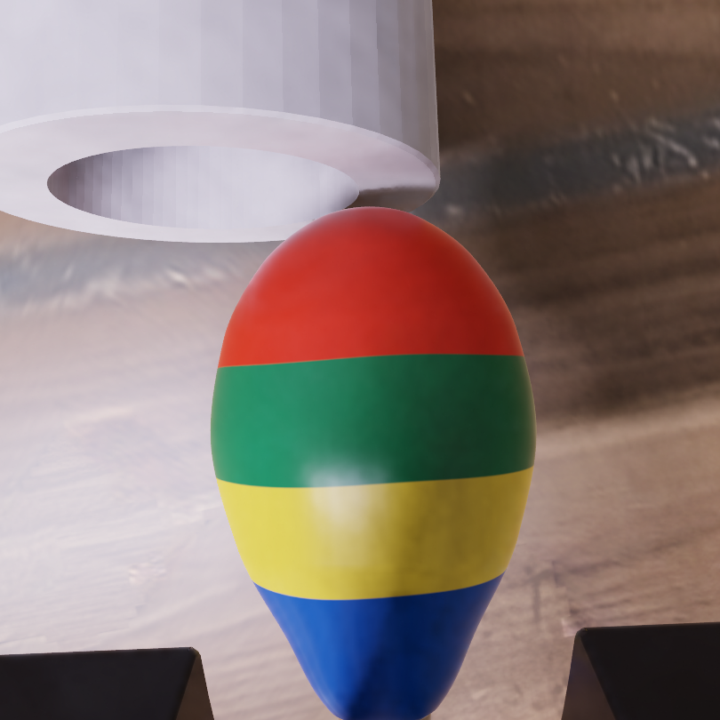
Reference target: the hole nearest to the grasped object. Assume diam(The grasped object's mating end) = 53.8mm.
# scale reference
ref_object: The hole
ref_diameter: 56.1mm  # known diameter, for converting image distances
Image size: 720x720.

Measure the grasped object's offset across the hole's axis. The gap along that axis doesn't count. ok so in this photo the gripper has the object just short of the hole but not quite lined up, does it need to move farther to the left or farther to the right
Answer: farther to the left
